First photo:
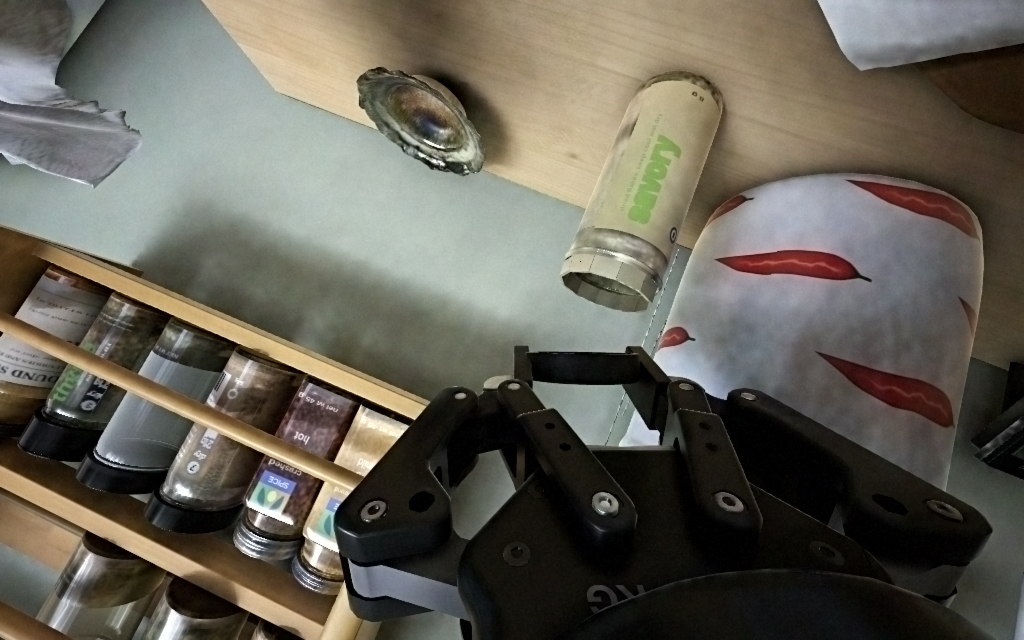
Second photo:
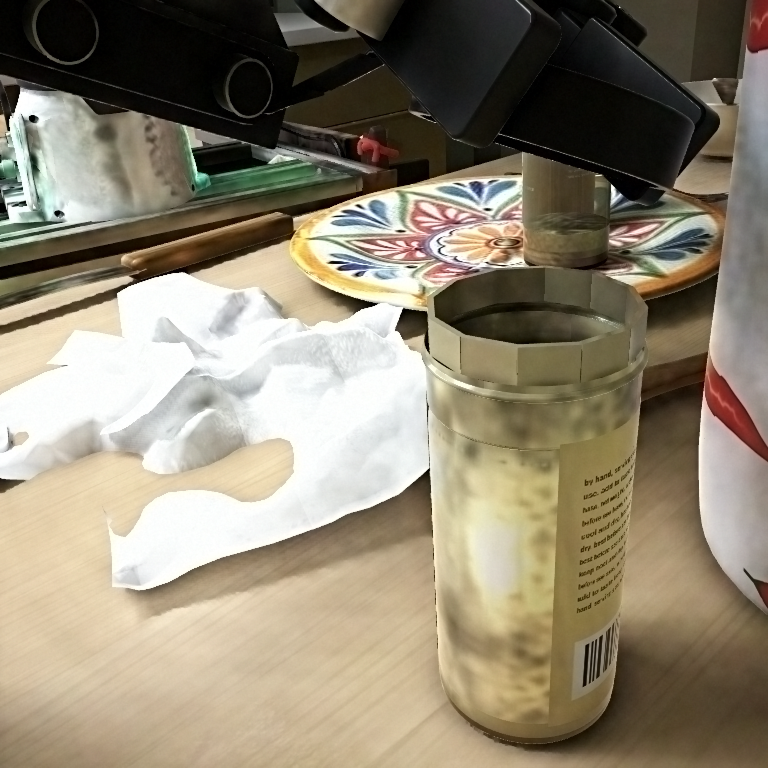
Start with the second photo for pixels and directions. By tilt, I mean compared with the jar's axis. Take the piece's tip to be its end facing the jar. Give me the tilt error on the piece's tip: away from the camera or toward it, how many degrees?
Toward the camera, 14°
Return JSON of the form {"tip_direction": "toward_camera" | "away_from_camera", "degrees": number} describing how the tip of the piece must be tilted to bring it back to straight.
{"tip_direction": "away_from_camera", "degrees": 14}
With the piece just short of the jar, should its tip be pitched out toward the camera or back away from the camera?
Back away from the camera
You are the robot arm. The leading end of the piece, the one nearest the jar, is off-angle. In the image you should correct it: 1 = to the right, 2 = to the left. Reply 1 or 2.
1
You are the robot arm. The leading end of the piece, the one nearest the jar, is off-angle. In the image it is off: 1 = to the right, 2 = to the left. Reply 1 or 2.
2
